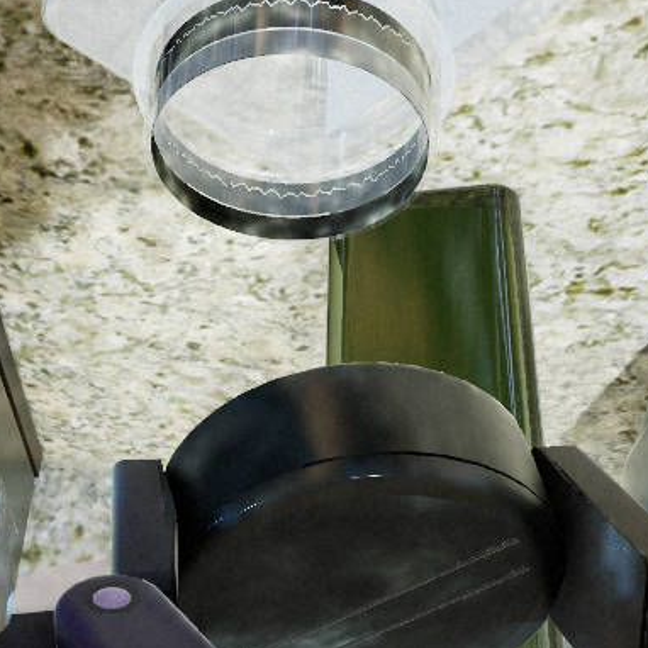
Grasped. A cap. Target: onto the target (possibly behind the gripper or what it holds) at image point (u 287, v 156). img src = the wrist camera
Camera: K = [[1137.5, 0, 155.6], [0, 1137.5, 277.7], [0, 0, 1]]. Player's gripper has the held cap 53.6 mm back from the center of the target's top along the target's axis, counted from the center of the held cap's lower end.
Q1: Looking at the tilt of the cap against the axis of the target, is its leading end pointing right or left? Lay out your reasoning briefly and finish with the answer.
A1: Leading end at (342, 492)
10 mm back along its center line: (353, 547)
If it were straight, that would be at (341, 556)
The difference has a component of 11.6 px right
At about 7.14 px/mm, that's 11.6 / 7.14 = 1.6 mm
Its back end leans asin(1.6 / 10) = 9° that way, so its leading end points left
So: Left

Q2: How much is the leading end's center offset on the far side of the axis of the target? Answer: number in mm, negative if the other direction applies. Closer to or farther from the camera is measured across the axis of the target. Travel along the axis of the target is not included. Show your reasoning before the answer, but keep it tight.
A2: Leading end at (342, 492), target at (287, 156)
Gap along the axis ≈ 53.6 mm
Pushed straight on, it lands at (345, 210)
Its miss has a component of 52.7 px away from the camera
Scale that way ≈ 3.8 px/mm
Offset = 52.7 / 3.8 = 13.9 mm
So: 13.9

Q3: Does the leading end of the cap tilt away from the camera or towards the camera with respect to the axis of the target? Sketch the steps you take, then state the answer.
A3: If it were straight, the cap would be seen about 65° from end-on
It's seen about 52° from end-on
Its back end leans 65 - 52 = 13° towards the camera, so its leading end points away from the camera
So: Away
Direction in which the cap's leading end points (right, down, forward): [-0.04, -0.64, 0.76]
